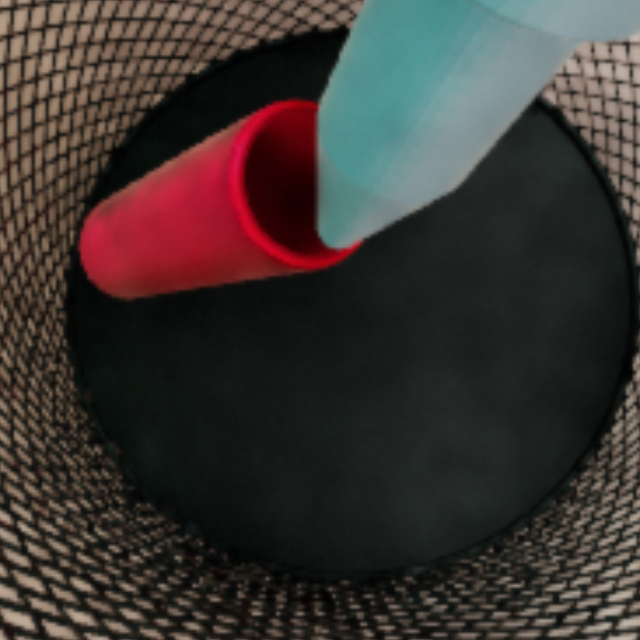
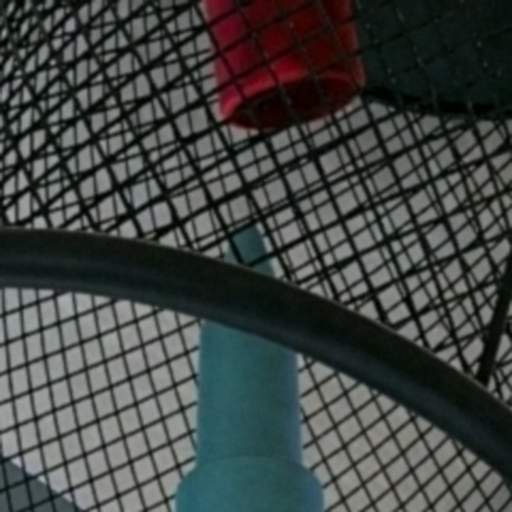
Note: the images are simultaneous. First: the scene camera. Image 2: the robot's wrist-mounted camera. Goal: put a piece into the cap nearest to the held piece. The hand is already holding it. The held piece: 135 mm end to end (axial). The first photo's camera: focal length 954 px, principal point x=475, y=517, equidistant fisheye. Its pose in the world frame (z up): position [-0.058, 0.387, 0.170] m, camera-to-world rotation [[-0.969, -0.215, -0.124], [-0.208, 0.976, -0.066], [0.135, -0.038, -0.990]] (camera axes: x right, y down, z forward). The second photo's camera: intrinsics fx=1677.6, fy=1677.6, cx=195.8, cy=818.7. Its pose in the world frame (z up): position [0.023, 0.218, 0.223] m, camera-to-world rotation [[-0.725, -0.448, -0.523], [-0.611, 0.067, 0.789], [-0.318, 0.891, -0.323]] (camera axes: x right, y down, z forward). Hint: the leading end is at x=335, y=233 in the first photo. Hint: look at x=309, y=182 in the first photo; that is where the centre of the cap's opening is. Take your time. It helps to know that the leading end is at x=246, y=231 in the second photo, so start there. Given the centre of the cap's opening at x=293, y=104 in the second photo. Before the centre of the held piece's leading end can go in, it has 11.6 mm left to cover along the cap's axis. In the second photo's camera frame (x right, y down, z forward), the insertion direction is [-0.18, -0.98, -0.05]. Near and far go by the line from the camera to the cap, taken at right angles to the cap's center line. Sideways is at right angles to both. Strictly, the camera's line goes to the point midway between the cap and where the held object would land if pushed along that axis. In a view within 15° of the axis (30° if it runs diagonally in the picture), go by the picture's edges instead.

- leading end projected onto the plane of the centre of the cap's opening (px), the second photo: x=229, y=130
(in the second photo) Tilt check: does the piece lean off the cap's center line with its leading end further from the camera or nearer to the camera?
further
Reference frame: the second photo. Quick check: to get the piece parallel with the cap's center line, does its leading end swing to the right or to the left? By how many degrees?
7° left
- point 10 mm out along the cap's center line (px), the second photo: x=308, y=193
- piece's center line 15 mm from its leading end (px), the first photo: x=397, y=131
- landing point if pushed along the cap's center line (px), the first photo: x=261, y=252
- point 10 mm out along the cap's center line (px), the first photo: x=374, y=162
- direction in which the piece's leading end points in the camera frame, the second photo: [0.00, -0.93, 0.36]
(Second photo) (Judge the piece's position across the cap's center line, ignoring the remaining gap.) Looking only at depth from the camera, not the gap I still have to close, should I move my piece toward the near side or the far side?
Toward the near side.
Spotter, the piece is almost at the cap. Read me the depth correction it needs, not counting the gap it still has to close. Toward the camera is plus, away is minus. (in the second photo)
+3.9 mm
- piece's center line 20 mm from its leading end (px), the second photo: x=248, y=375
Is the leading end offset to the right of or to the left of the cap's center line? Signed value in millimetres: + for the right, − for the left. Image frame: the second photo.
-7.6
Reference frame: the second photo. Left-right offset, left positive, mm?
7.6 mm
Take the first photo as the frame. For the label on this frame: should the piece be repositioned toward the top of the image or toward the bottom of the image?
Top
